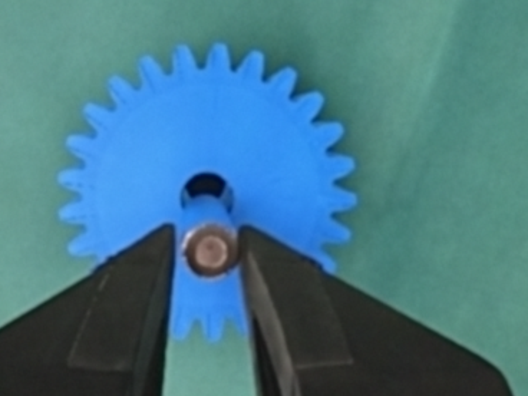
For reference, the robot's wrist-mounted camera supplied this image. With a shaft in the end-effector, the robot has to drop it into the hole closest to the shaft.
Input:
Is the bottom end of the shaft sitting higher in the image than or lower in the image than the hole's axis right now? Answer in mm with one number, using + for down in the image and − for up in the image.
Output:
+5
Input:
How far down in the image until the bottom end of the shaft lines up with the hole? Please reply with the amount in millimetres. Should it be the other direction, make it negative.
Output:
-5
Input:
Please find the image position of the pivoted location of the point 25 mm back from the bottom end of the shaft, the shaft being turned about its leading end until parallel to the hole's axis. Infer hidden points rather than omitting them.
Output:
[205, 231]
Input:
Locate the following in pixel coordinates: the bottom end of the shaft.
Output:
[204, 216]
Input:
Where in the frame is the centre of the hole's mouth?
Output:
[207, 198]
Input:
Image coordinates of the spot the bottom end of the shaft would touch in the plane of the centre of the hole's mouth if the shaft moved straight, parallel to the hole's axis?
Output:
[204, 215]
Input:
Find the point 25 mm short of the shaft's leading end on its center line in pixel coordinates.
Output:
[207, 231]
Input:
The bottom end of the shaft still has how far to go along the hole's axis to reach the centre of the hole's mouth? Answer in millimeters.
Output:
Unclear from nearly end-on: about 0 to 14 mm. A look from the side would help.
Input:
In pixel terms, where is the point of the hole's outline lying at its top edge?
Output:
[207, 173]
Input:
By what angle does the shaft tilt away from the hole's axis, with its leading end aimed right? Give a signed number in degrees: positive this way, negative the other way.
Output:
-1
